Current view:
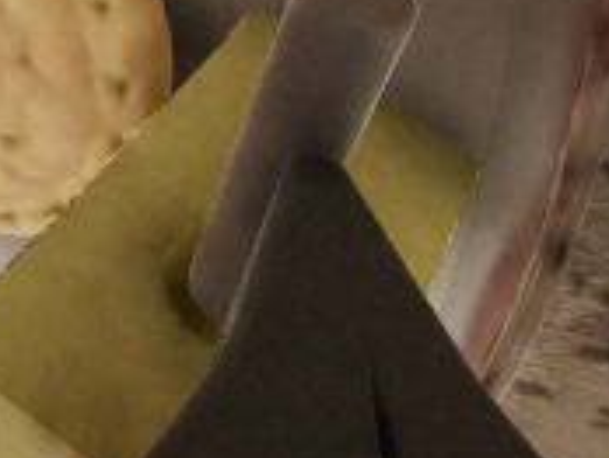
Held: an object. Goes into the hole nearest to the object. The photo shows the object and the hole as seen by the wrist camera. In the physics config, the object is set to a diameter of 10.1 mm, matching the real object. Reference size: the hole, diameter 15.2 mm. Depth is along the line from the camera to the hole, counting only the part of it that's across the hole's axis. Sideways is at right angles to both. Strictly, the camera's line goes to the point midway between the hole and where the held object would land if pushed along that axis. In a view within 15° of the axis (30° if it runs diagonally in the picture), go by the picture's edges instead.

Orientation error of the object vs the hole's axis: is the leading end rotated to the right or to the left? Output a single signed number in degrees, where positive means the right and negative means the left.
+8
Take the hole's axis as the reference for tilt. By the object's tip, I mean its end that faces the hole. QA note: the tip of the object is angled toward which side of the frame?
Right
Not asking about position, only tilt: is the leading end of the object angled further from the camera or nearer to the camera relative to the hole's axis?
further
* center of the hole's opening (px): (226, 288)
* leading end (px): (230, 291)
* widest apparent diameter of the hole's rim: 138 px
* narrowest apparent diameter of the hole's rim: 107 px
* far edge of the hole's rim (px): (256, 247)
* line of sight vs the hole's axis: 40 degrees
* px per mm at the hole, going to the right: 9.0
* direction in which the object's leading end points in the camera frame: [-0.27, 0.69, 0.67]
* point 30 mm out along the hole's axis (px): (353, 116)
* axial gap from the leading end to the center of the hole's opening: 2.0 mm
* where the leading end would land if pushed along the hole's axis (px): (223, 300)
